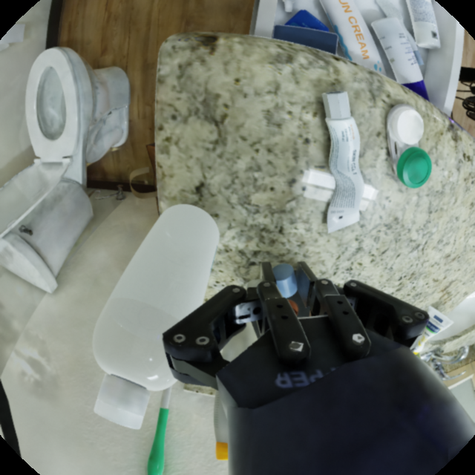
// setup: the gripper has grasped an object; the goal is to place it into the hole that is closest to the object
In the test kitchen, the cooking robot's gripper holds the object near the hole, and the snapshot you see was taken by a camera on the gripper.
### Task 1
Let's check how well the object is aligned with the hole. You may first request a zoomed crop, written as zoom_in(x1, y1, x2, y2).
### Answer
zoom_in(240, 240, 340, 340)
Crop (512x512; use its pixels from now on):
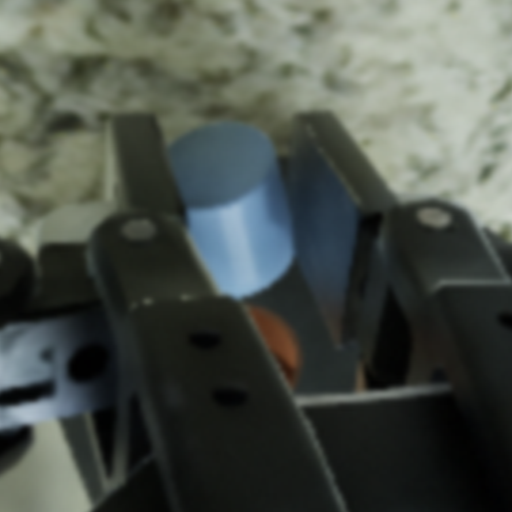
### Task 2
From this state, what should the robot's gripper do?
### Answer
Swing the object's rear end 7° toward the camera, pivoting on its leading end. Move the object 4.5 mm left and 10.3 mm toward the camera. Then push it straight in.
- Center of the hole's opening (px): (231, 364)
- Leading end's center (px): (234, 252)
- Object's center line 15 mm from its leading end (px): (216, 185)
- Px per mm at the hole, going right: 5.9
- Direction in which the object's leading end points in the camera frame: [0.32, 0.83, 0.46]
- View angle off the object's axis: 45°
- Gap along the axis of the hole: 17.1 mm
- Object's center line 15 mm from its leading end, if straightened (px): (222, 193)
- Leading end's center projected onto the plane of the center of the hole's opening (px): (246, 310)
